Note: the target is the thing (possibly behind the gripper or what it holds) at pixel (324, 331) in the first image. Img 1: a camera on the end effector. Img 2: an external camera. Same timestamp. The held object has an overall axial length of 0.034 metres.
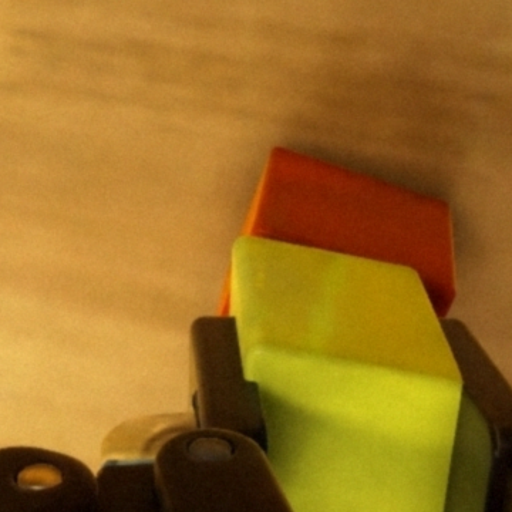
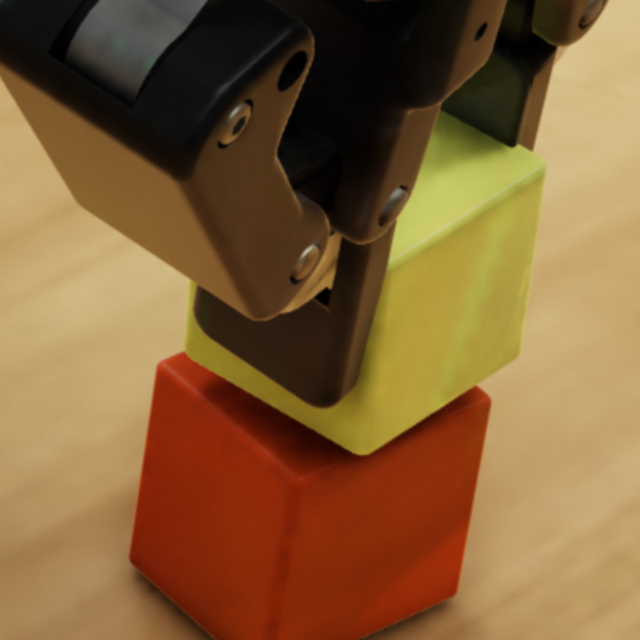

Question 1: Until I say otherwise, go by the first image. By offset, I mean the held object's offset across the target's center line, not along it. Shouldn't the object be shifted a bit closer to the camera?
No
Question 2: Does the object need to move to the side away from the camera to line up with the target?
Yes
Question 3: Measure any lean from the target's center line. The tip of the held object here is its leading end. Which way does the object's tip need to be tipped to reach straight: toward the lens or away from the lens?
Toward the lens, by 3°.
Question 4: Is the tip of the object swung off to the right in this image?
No.
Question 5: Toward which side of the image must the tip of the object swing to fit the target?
Right
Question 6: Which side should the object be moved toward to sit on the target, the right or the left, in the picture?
right
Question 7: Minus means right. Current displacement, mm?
1 mm
